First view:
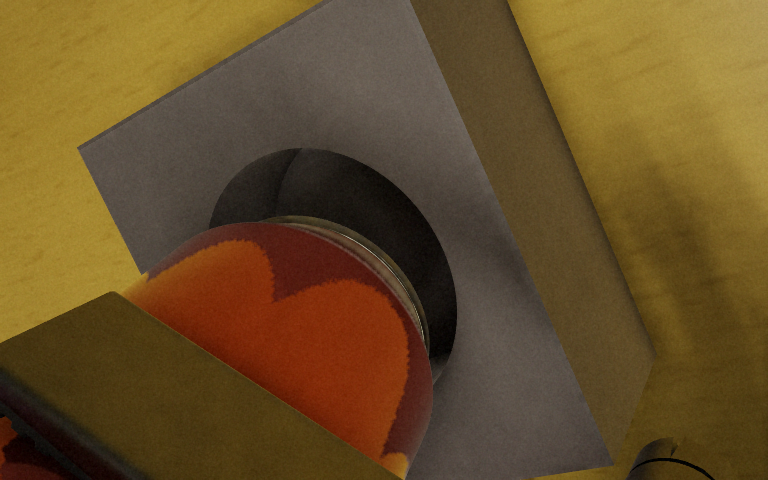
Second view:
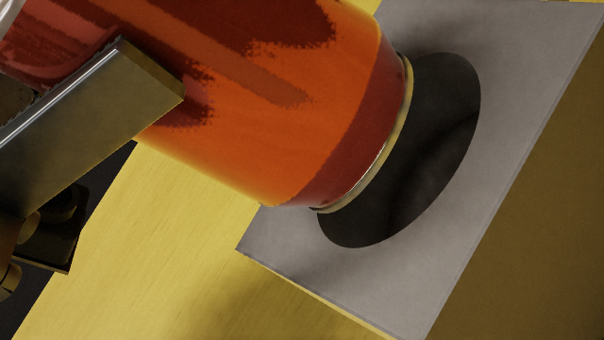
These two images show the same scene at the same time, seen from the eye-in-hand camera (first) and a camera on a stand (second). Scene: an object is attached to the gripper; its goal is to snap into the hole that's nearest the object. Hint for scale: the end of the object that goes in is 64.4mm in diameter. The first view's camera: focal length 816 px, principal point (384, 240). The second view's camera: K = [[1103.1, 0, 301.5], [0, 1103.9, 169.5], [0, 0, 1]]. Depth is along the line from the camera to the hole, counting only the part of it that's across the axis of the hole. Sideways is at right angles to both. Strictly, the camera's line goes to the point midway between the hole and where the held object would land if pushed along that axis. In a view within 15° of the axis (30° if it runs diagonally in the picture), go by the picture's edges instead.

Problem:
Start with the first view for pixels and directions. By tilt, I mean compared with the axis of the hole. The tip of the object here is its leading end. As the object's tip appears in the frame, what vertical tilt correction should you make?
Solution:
Tip tilted down
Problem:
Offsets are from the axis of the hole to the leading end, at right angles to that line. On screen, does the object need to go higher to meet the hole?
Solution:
Yes
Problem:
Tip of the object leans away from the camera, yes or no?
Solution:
Yes
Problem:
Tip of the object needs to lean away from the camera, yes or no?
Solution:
No
